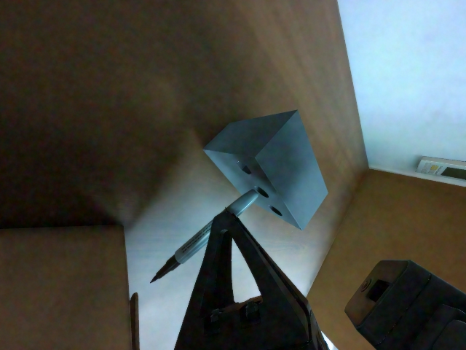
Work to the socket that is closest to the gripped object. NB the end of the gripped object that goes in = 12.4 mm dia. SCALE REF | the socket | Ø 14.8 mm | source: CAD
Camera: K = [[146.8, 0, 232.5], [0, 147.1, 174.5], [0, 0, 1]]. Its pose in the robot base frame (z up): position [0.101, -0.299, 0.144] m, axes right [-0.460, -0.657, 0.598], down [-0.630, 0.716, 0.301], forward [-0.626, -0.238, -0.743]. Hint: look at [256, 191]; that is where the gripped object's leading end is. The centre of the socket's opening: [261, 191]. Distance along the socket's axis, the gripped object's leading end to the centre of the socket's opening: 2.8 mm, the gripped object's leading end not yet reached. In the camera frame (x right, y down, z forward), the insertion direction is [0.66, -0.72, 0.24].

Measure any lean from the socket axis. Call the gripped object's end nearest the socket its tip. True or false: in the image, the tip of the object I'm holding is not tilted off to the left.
True

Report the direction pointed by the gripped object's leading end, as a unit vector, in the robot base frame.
[0.08, -0.96, 0.27]

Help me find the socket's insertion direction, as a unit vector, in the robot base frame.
[0.00, -1.00, 0.00]

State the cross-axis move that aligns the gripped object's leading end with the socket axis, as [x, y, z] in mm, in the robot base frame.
[-1.9, 0.0, 2.9]

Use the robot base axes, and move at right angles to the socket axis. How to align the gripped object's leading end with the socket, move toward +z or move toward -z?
+z

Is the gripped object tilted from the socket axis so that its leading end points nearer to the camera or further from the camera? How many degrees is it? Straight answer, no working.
Nearer, 14 deg

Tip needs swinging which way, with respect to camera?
Away from the camera.

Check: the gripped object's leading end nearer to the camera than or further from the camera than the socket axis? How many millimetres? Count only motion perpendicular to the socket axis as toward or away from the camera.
Unclear from this view: probably between 4.0 mm nearer and 9.0 mm further. A closer look or another angle would help.

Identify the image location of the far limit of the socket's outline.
[259, 193]

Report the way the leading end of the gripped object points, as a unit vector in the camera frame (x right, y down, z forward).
[0.75, -0.66, -0.03]

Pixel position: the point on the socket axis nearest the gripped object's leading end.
[259, 194]

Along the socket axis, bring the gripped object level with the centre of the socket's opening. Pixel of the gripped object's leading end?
[258, 189]
